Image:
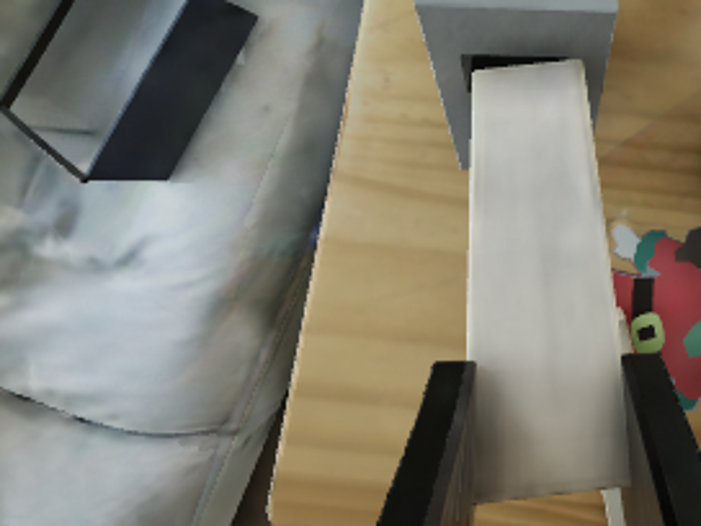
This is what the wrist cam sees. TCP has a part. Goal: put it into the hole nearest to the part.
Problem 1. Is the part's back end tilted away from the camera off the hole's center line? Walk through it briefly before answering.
If it were straight, the part would be seen about 53° from end-on
It's seen about 56° from end-on
Its back end leans 56 - 53 = 3° away from the camera, so its leading end points toward the camera
Answer: yes
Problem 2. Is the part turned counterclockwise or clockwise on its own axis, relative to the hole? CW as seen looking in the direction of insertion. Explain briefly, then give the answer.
Across its leading end, its midline runs from [478, 86] to [583, 75]
Matched to the hole, that would run from [477, 82] to [582, 78]
So it's rolled about 6° counterclockwise
Answer: counterclockwise
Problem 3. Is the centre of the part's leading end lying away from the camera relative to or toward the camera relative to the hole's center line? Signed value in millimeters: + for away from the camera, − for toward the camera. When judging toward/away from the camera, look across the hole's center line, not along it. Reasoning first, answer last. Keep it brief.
Leading end at [530, 80], hole at [516, 75]
Gap along the axis ≈ 3.6 mm
Pushed straight in, it lands at [531, 69]
Its miss has a component of 7.6 px toward the camera
Scale that way ≈ 2.45 px/mm
Offset = 7.6 / 2.45 = 3.1 mm
Answer: -3.1
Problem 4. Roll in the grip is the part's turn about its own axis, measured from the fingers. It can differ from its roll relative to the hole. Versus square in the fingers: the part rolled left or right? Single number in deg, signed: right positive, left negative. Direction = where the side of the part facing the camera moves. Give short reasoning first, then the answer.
Across its leading end, its midline runs from [478, 86] to [583, 75]
Square in the fingers, that would run from [477, 83] to [582, 77]
So it's rolled about 5° left
Answer: -5
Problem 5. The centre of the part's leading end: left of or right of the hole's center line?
right
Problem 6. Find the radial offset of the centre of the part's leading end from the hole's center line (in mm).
4.8 mm
